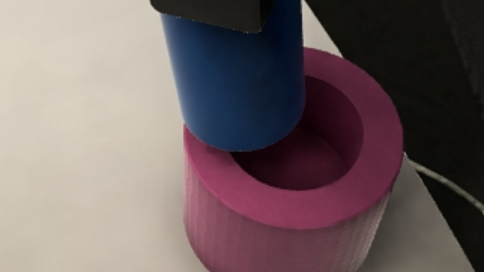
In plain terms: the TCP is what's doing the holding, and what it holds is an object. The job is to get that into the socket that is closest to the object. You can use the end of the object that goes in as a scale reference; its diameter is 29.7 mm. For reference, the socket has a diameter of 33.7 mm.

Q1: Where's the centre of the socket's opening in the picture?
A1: (293,129)
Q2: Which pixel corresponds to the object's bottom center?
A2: (242,103)
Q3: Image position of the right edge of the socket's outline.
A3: (364,139)
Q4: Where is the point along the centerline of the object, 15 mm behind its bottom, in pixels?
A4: (237,61)
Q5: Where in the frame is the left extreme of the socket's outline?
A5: (223,119)
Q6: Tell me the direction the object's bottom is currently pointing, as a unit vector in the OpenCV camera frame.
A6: [0.15, 0.63, 0.77]
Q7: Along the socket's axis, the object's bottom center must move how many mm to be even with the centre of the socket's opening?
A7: 7 mm
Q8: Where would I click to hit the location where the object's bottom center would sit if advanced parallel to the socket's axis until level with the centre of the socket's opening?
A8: (240,120)
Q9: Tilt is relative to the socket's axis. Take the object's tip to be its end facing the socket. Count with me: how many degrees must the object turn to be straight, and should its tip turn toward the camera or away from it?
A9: 2 degrees, away from the camera.
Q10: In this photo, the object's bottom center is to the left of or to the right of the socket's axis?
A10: Left
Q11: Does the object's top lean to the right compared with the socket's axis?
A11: No
